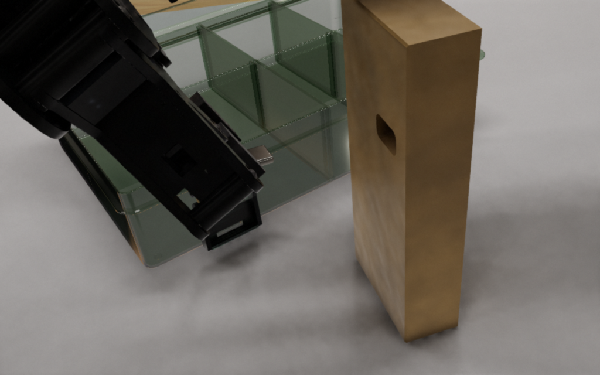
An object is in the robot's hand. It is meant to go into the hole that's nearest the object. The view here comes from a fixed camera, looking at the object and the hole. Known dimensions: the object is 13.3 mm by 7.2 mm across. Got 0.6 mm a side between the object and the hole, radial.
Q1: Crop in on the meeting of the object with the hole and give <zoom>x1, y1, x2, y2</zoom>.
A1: <zoom>240, 40, 470, 270</zoom>
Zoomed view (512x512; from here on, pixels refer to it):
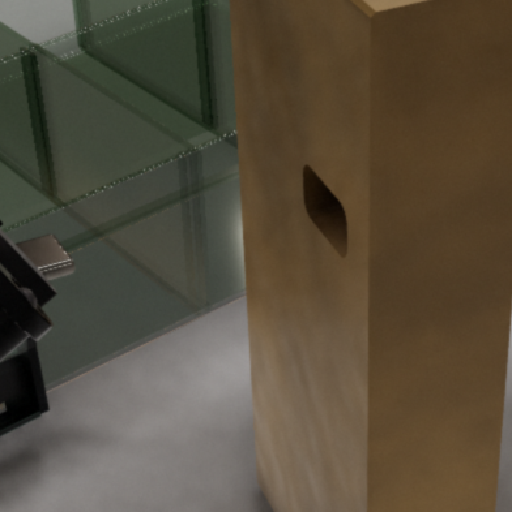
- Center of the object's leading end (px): [63, 252]
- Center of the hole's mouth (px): [324, 210]
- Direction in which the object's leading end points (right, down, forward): [0.91, -0.28, 0.31]
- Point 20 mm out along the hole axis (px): [184, 246]
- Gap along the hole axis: 35.1 mm
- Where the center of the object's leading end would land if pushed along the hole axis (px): [309, 190]
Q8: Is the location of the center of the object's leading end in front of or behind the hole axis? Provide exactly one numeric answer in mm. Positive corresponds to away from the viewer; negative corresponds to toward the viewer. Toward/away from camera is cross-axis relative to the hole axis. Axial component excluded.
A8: 4.2
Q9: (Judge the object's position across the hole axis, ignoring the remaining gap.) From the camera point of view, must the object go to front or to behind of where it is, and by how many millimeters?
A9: To front, 4.2 mm
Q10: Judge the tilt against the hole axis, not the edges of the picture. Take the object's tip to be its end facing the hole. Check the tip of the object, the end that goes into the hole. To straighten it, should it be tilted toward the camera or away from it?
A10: Toward the camera
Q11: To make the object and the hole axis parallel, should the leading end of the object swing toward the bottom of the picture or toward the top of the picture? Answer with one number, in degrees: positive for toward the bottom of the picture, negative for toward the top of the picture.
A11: 2
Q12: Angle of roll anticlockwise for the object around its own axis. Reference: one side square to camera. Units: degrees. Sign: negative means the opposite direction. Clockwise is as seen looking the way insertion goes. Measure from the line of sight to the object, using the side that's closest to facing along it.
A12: -36
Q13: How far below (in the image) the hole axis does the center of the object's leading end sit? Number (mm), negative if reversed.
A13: -3.2
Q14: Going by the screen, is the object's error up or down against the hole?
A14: The error is up on the screen.
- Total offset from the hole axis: 5.2 mm
